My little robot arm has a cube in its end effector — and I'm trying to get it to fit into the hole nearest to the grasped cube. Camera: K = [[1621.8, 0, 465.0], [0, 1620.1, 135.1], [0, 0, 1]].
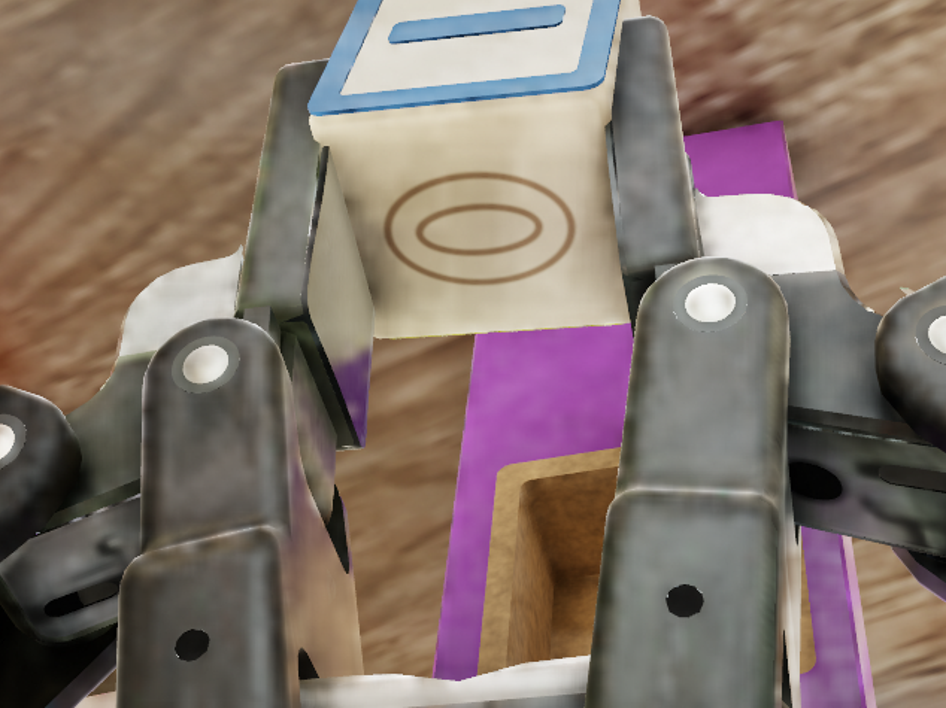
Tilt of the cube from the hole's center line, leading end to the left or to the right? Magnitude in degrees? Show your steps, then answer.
Leading end at x=524, y=254
30 mm back along its center line: x=472, y=22
If it were straight, that would be at x=455, y=26
The difference has a component of 17.4 px to the right
At about 9.7 px/mm, that's 17.4 / 9.7 = 1.8 mm
Its tail end leans asin(1.8 / 30) = 3° that way, so its leading end points to the left
Final answer: 3 degrees left

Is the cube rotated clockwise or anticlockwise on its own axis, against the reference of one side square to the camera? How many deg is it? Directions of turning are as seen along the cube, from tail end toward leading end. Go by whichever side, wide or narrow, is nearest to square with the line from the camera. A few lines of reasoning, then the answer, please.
Across its leading end, its midline runs from x=400, y=261 to x=653, y=247
Square to the camera, that would run from x=397, y=282 to x=651, y=226
So it's rolled about 16° clockwise
Final answer: 16 degrees clockwise

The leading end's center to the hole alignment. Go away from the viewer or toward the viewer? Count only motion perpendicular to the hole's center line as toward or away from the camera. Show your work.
Leading end at x=524, y=254, hole at x=641, y=558
Gap along the axis ≈ 35.3 mm
Pushed straight in, it lands at x=592, y=478
Its miss has a component of 90.3 px away from the viewer
Scale that way ≈ 6.06 px/mm
Offset = 90.3 / 6.06 = 14.9 mm
Final answer: Toward

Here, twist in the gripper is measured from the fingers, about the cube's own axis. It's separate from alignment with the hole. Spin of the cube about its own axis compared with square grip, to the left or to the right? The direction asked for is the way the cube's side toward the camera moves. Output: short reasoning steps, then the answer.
Across its leading end, its midline runs from x=400, y=261 to x=653, y=247
Square in the fingers, that would run from x=397, y=272 to x=653, y=236
So it's rolled about 8° to the left
Final answer: Left

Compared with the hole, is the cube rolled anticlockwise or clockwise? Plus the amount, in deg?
5 degrees clockwise

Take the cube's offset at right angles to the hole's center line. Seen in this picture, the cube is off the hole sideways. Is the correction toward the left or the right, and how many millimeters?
Toward the right, 2.9 mm

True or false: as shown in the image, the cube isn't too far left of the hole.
False
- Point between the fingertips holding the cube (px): x=481, y=102
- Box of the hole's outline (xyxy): [504, 445, 784, 685]
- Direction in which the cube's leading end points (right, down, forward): [0.20, 0.84, 0.51]
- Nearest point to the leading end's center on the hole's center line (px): x=573, y=325
